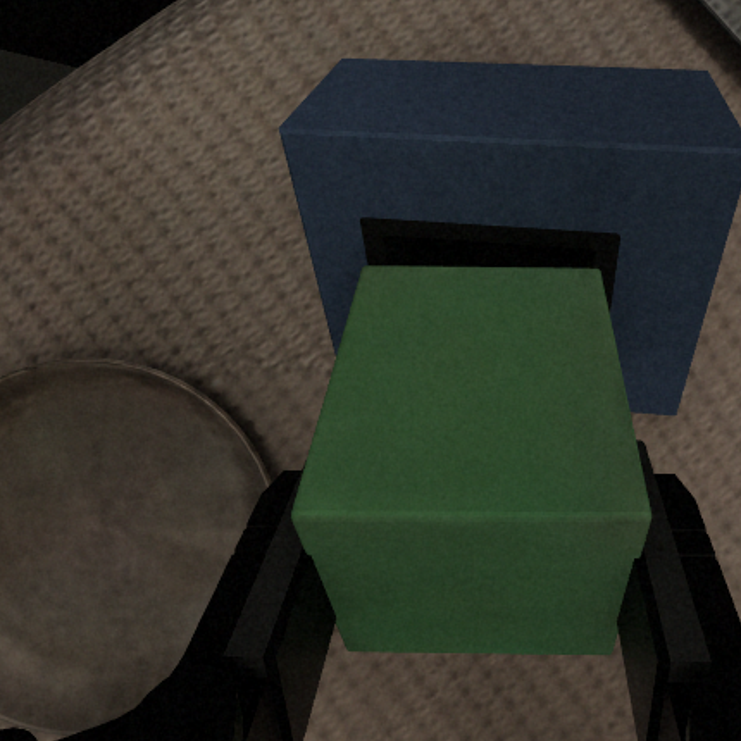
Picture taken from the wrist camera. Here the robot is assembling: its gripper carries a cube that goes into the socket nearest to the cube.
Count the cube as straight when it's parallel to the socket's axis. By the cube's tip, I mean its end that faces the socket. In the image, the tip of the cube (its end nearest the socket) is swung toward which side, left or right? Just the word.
left
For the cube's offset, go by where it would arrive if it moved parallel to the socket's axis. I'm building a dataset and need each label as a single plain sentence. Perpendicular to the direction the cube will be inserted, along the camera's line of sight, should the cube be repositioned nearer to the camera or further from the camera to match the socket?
It should be repositioned further from the camera.
